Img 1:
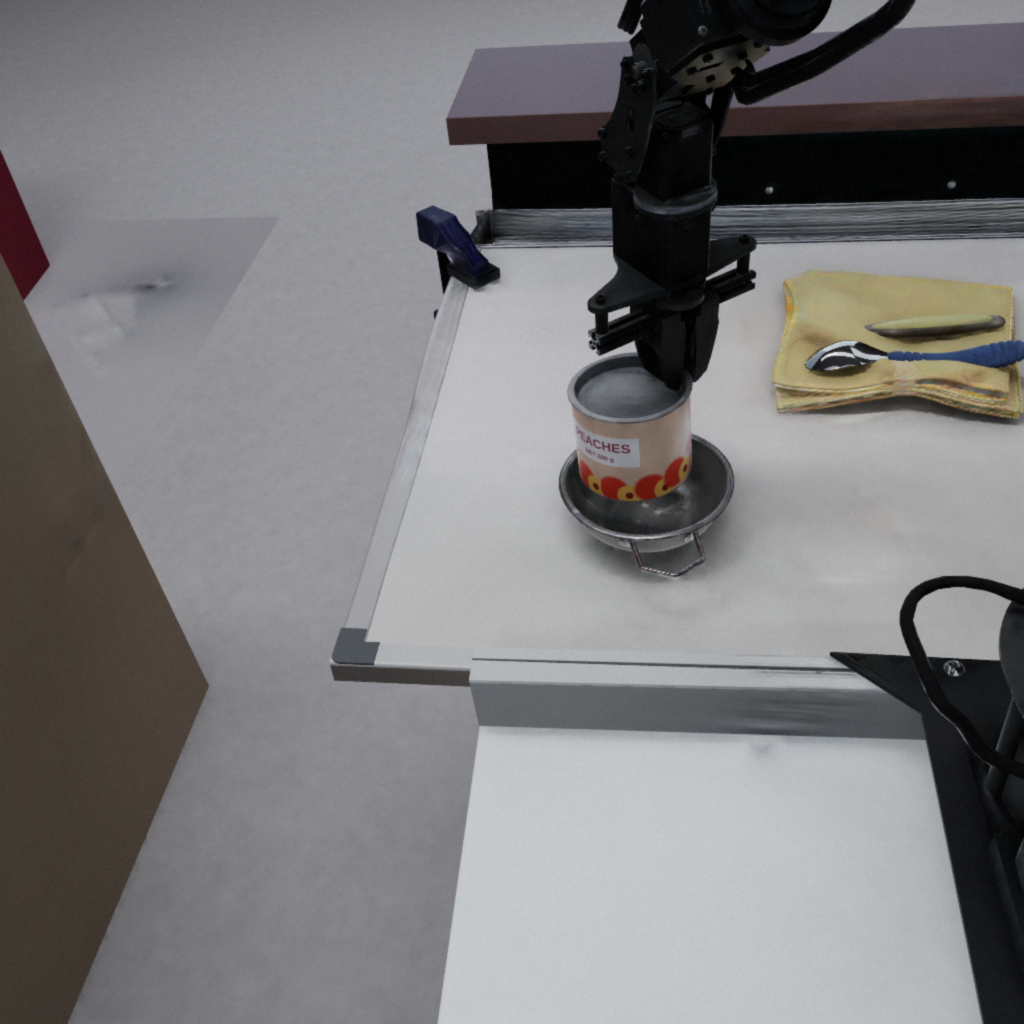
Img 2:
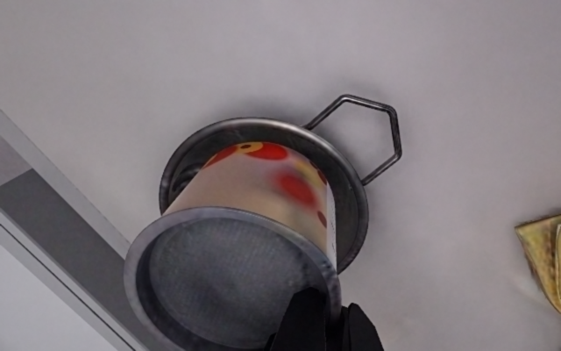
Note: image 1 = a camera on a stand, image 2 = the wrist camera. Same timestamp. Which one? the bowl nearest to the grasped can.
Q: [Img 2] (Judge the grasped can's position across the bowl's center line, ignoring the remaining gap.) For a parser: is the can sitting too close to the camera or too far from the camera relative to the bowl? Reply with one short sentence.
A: It is too close to the camera.

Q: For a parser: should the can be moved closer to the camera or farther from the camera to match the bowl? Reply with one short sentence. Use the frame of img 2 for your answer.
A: It should be moved farther from the camera.

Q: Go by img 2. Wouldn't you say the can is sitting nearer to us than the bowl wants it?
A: Yes

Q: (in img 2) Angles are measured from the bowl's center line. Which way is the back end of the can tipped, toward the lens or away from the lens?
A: Toward the lens

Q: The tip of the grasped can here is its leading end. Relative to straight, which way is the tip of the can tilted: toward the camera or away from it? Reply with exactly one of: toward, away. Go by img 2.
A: away

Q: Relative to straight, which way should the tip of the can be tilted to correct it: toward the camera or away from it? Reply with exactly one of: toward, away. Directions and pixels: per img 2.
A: toward
